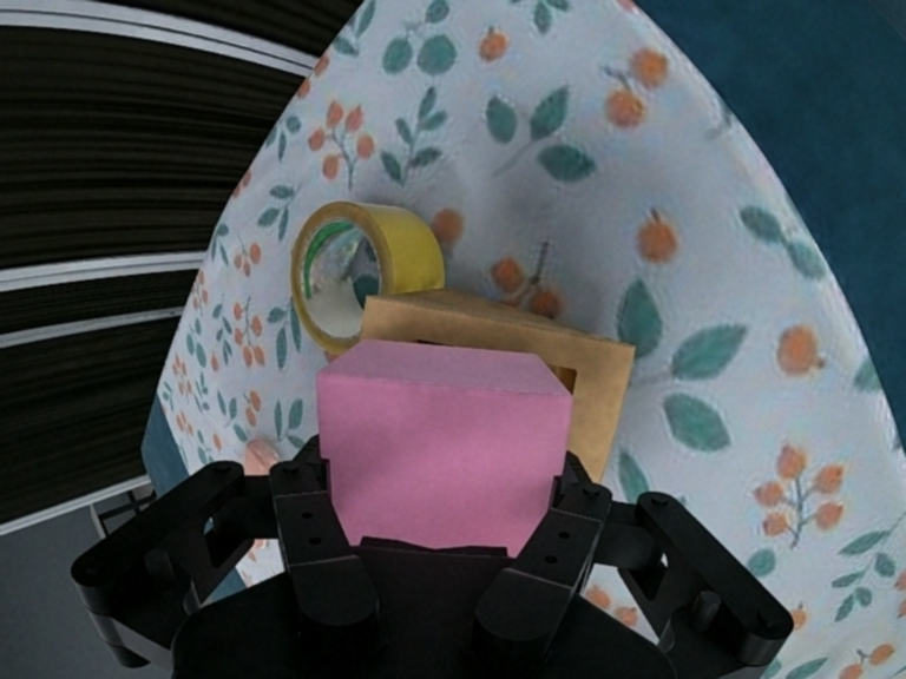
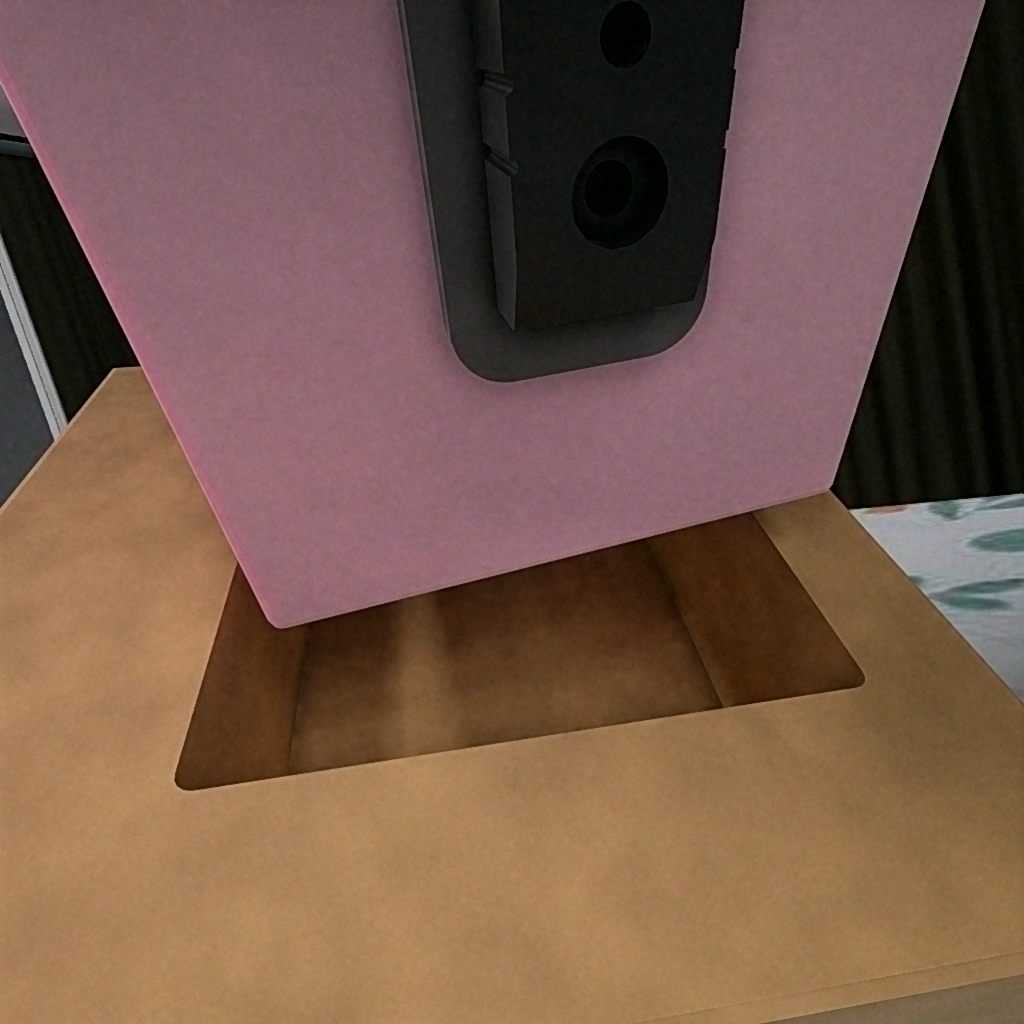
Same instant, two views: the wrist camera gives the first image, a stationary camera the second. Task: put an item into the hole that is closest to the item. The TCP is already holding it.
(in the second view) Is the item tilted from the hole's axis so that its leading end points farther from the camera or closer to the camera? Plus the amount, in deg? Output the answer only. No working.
0°
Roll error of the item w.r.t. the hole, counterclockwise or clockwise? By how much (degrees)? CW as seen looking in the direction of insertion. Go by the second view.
Counterclockwise, 6°
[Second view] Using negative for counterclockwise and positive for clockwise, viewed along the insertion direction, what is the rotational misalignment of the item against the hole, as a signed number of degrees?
-6°
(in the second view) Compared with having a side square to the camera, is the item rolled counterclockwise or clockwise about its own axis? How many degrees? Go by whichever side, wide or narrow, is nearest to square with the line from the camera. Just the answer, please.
Counterclockwise, 11°
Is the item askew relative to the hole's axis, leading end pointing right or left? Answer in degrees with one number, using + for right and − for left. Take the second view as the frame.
+5
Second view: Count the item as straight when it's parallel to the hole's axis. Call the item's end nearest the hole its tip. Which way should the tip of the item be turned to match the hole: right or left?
Left
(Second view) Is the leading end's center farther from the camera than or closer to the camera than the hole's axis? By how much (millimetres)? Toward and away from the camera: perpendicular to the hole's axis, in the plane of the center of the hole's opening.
Farther, 17 mm
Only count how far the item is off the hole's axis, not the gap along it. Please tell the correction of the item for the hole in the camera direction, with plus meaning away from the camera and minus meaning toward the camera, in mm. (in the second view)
-17 mm
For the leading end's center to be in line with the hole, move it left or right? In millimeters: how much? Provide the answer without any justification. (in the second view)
Left, 1 mm
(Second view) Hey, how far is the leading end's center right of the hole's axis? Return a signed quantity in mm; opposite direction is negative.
+1
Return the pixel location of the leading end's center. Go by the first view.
[445, 426]
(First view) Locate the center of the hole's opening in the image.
[482, 434]
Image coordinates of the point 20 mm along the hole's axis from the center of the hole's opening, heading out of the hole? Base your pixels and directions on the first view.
[486, 450]
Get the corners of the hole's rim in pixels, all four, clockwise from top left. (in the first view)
[413, 338], [581, 369], [543, 515], [388, 492]
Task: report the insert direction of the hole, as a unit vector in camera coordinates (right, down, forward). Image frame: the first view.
[0.00, -0.11, 0.99]
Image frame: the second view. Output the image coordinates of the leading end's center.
[505, 416]
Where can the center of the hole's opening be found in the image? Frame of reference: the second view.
[502, 512]
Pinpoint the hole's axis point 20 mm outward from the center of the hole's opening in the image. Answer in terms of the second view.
[501, 387]
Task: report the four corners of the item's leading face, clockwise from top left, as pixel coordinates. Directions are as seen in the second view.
[292, 362], [624, 304], [845, 502], [271, 636]
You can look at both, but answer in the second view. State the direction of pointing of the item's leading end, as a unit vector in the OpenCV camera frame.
[0.08, 0.78, 0.62]
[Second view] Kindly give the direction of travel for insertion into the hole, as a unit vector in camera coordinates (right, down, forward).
[0.00, 0.78, 0.62]
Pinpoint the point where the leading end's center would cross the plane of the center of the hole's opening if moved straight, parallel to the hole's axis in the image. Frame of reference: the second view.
[505, 448]
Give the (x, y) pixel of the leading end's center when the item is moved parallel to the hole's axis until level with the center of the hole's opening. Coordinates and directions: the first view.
[445, 422]
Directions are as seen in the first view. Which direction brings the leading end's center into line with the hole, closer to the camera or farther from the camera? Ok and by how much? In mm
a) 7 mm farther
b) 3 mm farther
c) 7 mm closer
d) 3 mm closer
a
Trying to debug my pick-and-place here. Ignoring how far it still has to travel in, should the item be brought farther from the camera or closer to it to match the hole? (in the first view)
Farther
